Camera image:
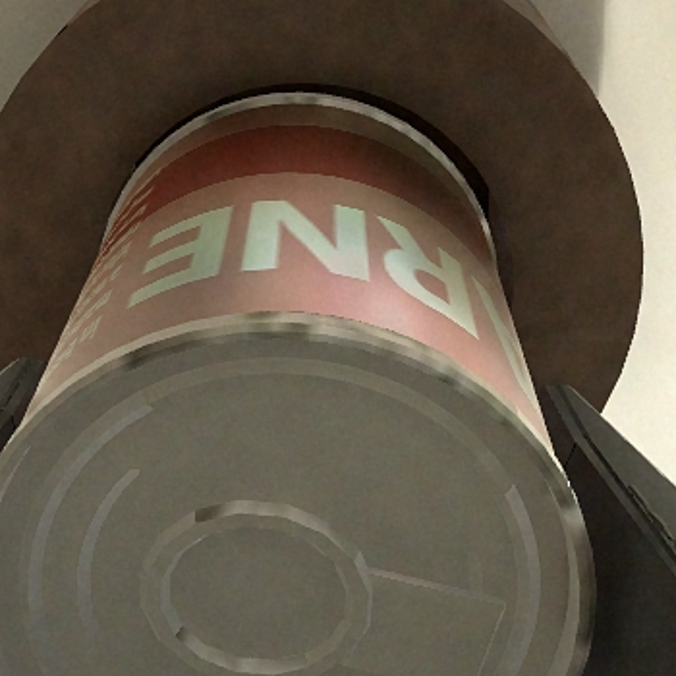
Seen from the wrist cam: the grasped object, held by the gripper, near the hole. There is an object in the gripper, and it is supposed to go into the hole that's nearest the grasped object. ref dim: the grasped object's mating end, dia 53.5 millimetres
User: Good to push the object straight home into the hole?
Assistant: Yes. It's lined up and straight, so push it straight in.
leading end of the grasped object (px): (299, 289)
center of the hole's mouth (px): (305, 289)
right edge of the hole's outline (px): (512, 304)
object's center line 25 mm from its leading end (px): (295, 361)
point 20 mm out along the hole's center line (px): (302, 348)
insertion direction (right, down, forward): [-0.01, -0.43, 0.90]
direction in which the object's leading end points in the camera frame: [-0.02, -0.41, 0.91]
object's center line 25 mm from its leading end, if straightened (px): (293, 365)
